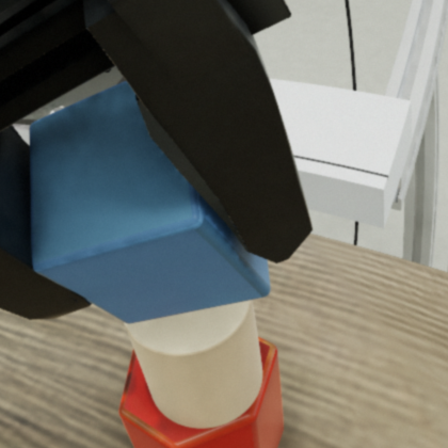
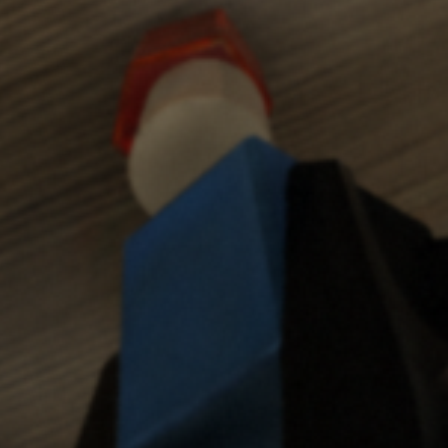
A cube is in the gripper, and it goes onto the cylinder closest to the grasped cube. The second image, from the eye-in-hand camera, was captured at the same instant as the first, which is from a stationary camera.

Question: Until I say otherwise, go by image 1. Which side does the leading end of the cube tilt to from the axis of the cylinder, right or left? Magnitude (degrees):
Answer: 19° right
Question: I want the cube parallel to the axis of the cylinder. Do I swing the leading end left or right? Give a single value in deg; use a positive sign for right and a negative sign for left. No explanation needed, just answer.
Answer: -19
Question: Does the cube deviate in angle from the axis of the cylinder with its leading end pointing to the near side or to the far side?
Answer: far side
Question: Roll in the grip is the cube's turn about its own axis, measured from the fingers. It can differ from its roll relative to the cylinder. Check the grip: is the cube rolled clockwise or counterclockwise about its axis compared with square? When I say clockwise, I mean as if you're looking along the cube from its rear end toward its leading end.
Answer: clockwise
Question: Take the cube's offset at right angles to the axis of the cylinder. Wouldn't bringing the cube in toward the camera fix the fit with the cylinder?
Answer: No
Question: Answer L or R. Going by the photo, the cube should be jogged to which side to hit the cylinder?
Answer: L
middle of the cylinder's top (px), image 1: [184, 298]
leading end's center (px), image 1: [190, 239]
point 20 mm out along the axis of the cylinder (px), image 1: [164, 230]
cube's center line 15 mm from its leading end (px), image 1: [151, 204]
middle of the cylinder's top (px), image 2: [203, 168]
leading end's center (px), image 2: [251, 220]
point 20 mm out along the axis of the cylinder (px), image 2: [202, 221]
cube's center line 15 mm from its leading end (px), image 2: [266, 310]
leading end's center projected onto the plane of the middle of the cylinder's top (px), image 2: [243, 162]
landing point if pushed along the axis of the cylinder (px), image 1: [210, 315]
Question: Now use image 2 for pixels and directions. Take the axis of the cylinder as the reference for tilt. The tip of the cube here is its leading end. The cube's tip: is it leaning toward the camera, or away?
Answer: toward
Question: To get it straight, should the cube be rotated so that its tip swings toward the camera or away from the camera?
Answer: Away from the camera
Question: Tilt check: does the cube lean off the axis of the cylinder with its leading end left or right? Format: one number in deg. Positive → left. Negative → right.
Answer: 4
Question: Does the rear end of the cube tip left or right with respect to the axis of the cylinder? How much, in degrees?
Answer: 4° right
